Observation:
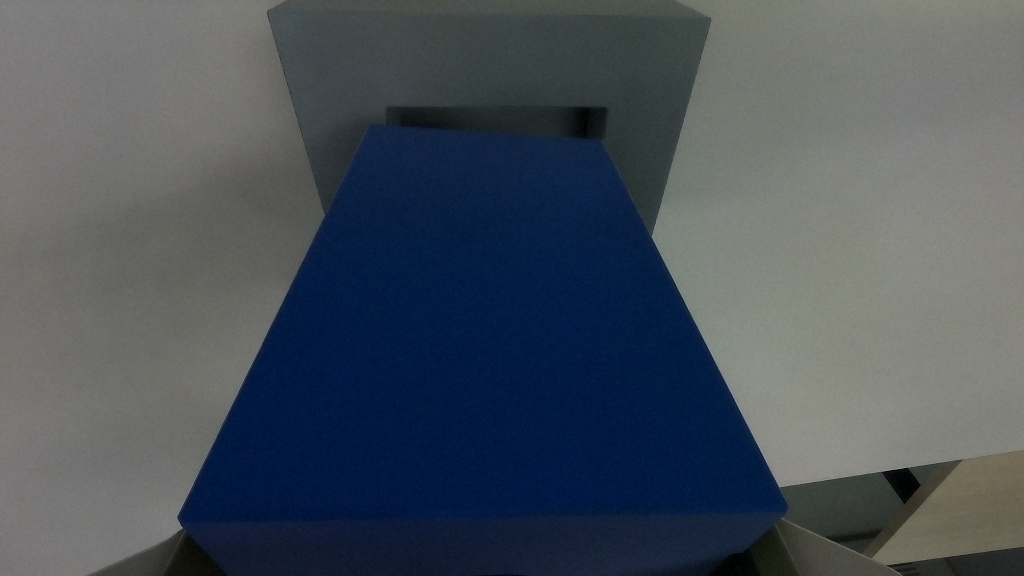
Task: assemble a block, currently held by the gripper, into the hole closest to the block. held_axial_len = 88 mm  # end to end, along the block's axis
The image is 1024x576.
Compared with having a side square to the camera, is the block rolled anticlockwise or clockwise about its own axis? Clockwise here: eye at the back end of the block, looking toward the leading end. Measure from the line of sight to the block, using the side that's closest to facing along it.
clockwise
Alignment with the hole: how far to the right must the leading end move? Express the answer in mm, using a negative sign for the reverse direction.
4
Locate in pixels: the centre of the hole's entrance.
(497, 205)
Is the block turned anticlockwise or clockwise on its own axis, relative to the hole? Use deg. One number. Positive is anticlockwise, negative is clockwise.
-4
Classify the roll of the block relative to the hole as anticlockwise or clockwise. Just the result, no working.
clockwise
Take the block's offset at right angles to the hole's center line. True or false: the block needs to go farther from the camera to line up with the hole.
True
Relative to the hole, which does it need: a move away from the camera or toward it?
away
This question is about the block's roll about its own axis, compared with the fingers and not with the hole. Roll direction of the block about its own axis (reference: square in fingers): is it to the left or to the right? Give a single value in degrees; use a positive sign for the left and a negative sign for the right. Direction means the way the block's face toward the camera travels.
-2
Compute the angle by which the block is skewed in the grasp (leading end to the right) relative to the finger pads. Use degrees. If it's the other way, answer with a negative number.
0
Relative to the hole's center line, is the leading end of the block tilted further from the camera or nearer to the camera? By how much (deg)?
0 degrees
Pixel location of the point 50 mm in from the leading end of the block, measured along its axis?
(485, 434)
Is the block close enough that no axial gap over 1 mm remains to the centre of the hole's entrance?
no
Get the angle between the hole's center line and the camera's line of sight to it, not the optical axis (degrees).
30 degrees
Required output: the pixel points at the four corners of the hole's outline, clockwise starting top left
(384, 106), (608, 106), (581, 277), (411, 281)
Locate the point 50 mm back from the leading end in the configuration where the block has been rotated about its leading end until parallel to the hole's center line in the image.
(488, 434)
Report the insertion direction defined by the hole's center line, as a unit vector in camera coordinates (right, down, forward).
[-0.06, -0.65, 0.75]
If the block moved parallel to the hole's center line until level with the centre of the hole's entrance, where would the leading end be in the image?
(481, 184)
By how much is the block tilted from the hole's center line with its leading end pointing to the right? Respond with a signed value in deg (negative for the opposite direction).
0
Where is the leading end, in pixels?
(483, 230)
